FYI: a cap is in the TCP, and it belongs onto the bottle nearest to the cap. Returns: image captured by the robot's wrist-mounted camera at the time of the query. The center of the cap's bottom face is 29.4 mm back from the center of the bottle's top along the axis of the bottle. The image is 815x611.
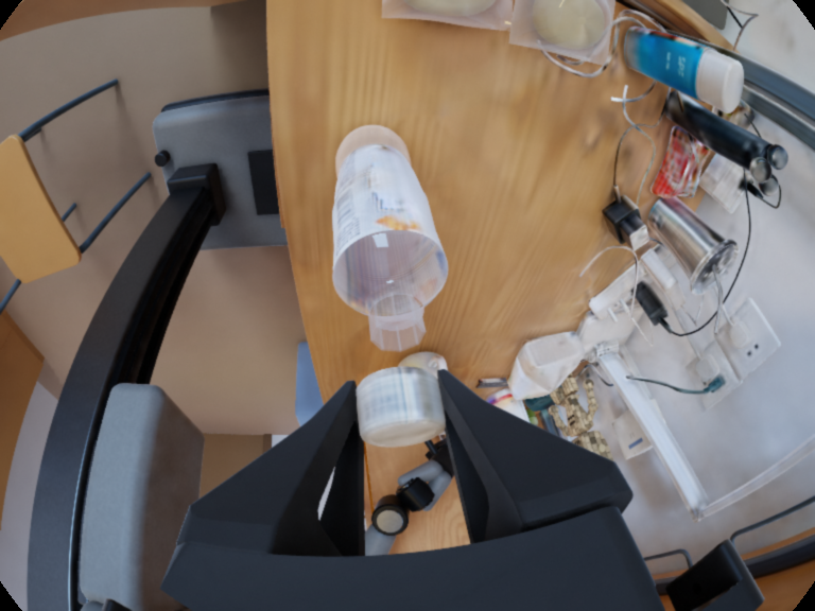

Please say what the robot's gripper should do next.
Shift the cap 3.6 mm right and 11.2 mm to the far side. Then slide it straight on.
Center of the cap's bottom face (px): (396, 384)
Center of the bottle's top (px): (398, 336)
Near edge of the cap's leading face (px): (393, 365)
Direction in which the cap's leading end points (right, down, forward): [-0.14, -0.75, 0.64]
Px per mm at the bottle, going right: 2.3
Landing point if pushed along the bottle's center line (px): (387, 321)
